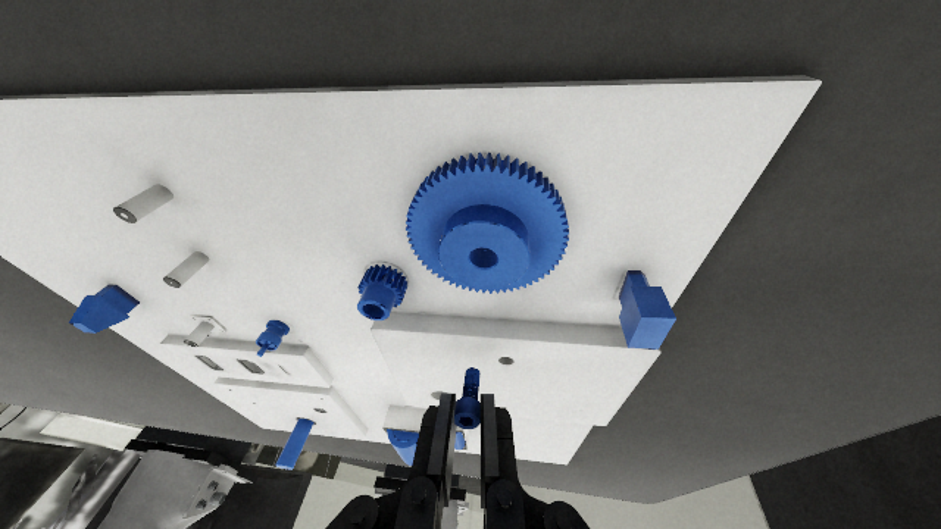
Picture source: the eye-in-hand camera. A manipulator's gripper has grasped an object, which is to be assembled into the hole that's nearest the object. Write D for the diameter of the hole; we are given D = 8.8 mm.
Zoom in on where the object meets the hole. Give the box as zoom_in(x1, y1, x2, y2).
zoom_in(400, 300, 550, 450)
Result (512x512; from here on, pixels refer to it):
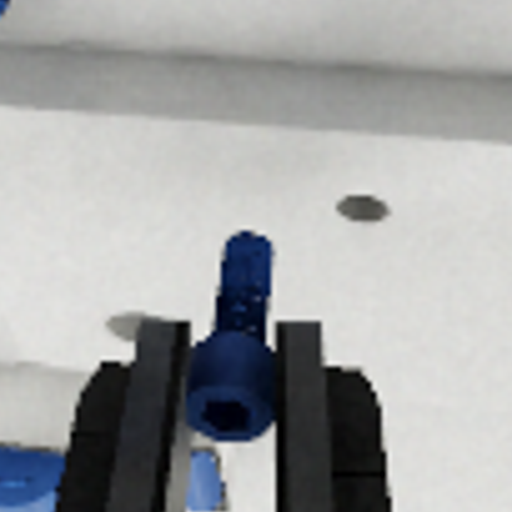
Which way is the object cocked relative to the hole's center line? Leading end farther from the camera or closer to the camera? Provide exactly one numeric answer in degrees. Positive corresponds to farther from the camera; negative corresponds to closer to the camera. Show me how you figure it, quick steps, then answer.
If it were straight, the object would be seen about 64° from end-on
It's seen about 49° from end-on
Its rear end leans 64 - 49 = 15° closer to the camera, so its leading end points farther from the camera
=> 15
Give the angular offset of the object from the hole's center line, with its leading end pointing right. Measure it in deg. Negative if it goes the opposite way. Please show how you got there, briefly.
Leading end at (249, 247)
20 mm back along its center line: (236, 359)
If it were straight, that would be at (234, 378)
The difference has a component of 1.7 px right
At about 7.03 px/mm, that's 1.7 / 7.03 = 0.2 mm
Its rear end leans asin(0.2 / 20) = 1° that way, so its leading end points left
=> -1
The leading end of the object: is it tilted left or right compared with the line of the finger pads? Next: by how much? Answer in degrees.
Right, 4°
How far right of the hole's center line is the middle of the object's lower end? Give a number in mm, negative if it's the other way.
-17.8
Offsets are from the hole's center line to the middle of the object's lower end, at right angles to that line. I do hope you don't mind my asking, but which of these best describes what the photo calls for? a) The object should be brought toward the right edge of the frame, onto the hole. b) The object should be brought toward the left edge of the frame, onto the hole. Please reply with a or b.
a
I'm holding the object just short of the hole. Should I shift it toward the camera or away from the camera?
I should shift it away from the camera.
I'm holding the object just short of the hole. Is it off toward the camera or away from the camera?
It's off toward the camera.
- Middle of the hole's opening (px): (362, 210)
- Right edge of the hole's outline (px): (389, 212)
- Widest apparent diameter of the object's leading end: 52 px
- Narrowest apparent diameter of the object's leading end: 36 px
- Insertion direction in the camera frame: [0.12, -0.69, 0.72]
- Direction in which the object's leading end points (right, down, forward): [0.10, -0.47, 0.87]
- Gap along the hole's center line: 10.7 mm
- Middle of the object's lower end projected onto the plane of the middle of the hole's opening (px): (256, 186)
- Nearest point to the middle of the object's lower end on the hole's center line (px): (360, 271)
